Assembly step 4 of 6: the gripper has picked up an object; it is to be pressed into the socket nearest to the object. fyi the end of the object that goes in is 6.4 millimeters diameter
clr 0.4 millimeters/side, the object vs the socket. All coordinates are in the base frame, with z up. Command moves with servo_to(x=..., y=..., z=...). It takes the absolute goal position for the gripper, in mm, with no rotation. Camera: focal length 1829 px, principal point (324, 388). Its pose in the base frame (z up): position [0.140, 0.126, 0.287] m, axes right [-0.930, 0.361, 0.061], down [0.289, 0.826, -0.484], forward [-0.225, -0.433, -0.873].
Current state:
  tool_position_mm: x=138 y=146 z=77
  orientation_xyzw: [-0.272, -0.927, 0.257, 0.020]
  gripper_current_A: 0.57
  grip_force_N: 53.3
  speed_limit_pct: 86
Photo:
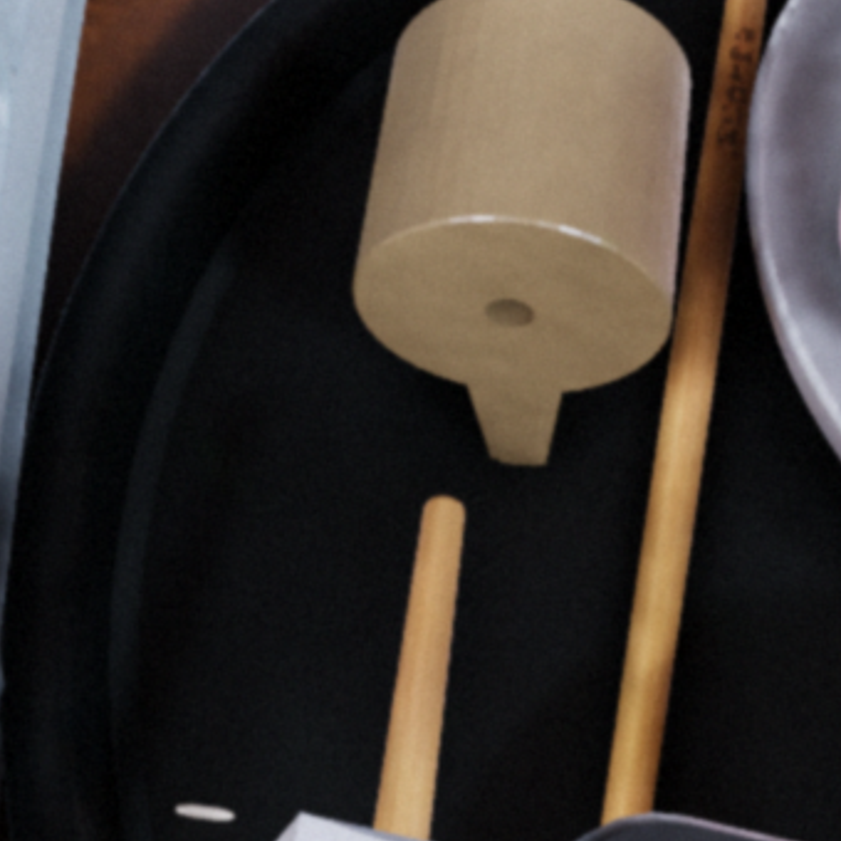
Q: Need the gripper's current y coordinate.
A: 146
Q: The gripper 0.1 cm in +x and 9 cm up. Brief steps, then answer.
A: Now at x=138 y=146 z=77
Move by x=1 y=0 z=90
x: 138 + 1 = 139
y: 146 + 0 = 146
z: 77 + 90 = 167
Final answer: servo_to(x=139, y=146, z=167)
